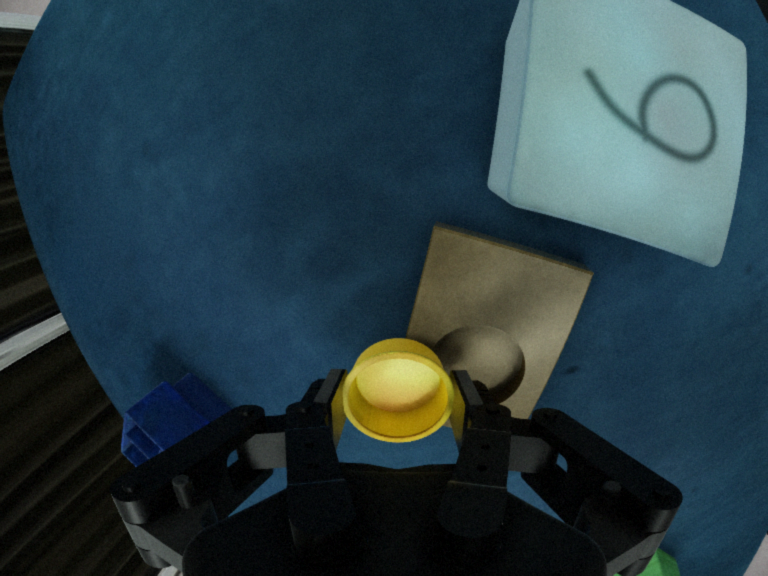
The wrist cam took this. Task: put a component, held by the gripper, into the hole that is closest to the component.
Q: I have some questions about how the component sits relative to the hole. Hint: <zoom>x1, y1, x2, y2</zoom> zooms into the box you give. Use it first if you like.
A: <zoom>150, 110, 550, 510</zoom>
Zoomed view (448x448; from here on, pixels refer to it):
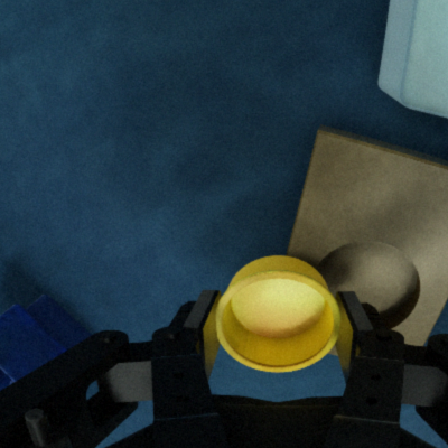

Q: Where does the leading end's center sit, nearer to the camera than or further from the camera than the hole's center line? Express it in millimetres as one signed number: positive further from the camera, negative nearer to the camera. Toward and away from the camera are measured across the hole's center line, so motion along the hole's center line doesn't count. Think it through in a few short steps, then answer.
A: Leading end at [278, 299], hole at [365, 291]
Gap along the axis ≈ 8.6 mm
Pushed straight in, it lands at [281, 288]
Its miss has a component of 9.7 px further from the camera
Scale that way ≈ 2.01 px/mm
Offset = 9.7 / 2.01 = 4.8 mm
So: 4.8

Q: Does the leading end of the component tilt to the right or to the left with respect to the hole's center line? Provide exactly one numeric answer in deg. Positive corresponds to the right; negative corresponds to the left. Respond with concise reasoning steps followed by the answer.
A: Leading end at [278, 299]
10 mm back along its center line: [277, 313]
If it were straight, that would be at [273, 313]
The difference has a component of 4.6 px to the right
At about 2.58 px/mm, that's 4.6 / 2.58 = 1.8 mm
Its rear end leans asin(1.8 / 10) = 10° that way, so its leading end points to the left
So: -10
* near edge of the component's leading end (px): [282, 254]
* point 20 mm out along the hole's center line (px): [365, 319]
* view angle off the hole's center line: 32°
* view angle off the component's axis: 33°
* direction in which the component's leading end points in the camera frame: [0.04, -0.32, 0.95]
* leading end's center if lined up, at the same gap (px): [365, 302]
